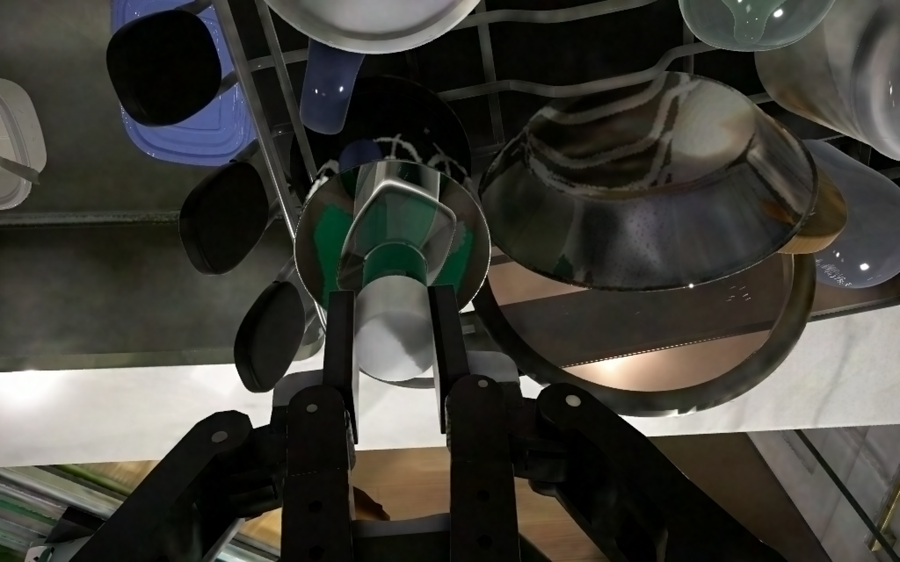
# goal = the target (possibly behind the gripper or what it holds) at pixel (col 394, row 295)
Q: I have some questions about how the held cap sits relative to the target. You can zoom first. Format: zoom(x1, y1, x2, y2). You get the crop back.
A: zoom(300, 170, 490, 360)
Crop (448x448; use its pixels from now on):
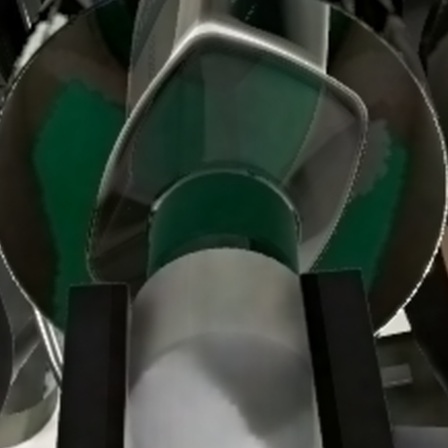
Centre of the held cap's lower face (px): [224, 330]
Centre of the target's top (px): [223, 296]
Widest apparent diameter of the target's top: 156 px
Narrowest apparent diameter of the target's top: 133 px
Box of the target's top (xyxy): [145, 227, 300, 360]
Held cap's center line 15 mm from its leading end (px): [225, 403]
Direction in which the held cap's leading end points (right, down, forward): [-0.08, -0.51, 0.86]
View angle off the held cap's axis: 33°

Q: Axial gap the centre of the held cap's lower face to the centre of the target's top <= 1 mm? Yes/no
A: No
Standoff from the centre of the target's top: 13.7 mm
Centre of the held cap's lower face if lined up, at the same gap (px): [223, 353]
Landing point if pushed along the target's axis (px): [224, 274]
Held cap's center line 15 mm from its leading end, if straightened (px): [225, 401]

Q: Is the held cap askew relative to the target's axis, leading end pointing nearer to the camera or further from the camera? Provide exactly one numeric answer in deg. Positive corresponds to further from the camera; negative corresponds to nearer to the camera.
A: -1

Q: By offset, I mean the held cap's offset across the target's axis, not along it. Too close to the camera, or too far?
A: Too close.

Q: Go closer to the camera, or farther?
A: Farther.
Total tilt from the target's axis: 1°
